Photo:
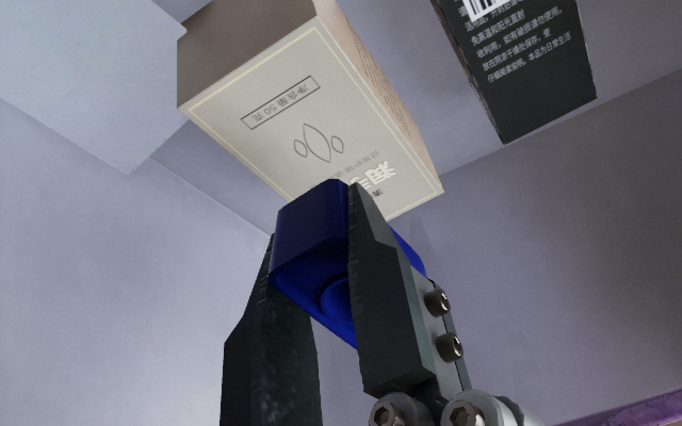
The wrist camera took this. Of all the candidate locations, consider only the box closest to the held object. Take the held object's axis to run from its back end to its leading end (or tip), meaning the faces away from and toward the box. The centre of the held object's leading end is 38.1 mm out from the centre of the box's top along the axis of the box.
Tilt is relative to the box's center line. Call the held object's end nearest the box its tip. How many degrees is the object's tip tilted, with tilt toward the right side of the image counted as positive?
7°

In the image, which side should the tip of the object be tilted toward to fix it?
Left

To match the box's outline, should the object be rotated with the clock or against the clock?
with

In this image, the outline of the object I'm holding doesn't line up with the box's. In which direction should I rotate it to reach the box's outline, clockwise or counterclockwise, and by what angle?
Clockwise, 6°.

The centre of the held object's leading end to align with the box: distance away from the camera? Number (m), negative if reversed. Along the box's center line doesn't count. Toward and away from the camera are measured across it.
0.0043

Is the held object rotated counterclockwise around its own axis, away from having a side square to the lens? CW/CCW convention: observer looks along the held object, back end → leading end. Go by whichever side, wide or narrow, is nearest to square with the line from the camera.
Yes

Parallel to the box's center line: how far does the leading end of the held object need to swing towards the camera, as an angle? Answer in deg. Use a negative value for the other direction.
10

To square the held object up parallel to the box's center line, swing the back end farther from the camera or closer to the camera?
Farther
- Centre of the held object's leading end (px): [353, 238]
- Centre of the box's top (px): [330, 157]
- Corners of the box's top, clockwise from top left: [176, 108], [320, 15], [444, 193], [337, 246]
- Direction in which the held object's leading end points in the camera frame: [-0.04, -0.67, 0.74]
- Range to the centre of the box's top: 18.4 cm
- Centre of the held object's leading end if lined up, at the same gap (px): [353, 246]
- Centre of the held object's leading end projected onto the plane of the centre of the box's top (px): [330, 148]
